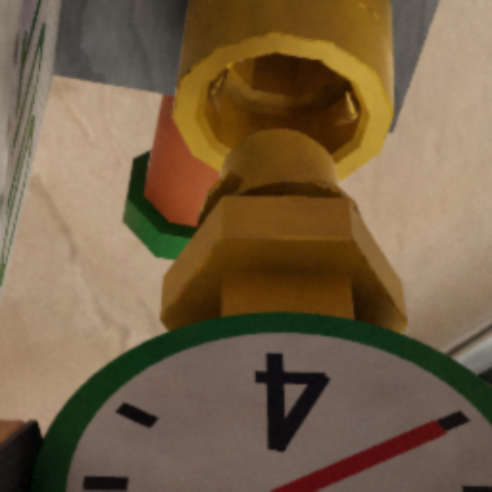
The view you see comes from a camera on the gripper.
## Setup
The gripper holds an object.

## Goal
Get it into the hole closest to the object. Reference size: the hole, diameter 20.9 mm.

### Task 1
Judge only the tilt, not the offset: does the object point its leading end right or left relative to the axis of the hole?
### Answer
Left
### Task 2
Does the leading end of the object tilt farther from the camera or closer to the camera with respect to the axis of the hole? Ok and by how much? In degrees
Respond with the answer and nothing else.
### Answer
Farther, 12°
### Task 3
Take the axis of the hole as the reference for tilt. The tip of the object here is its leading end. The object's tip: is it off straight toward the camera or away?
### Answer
Away, by 12°.
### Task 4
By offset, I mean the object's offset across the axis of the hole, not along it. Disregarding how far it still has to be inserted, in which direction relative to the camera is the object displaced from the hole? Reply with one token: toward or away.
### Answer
toward
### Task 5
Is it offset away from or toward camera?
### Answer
Toward
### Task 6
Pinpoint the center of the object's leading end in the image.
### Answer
(278, 170)
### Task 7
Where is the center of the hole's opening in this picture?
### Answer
(281, 117)
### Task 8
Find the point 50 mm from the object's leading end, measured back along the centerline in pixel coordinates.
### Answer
(288, 467)
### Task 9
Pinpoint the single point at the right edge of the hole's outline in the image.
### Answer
(364, 122)
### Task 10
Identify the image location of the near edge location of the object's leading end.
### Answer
(280, 123)
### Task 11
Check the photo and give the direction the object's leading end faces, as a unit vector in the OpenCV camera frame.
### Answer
[0.03, -0.50, 0.87]
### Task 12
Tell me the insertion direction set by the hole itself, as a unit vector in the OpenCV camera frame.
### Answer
[0.09, -0.66, 0.74]
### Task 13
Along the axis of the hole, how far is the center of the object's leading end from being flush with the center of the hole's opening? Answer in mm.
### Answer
11.5 mm
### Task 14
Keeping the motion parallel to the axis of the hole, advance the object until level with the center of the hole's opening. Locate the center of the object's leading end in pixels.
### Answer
(281, 107)
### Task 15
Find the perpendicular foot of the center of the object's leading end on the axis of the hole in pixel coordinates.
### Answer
(278, 180)
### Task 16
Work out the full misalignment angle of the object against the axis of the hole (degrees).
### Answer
12°
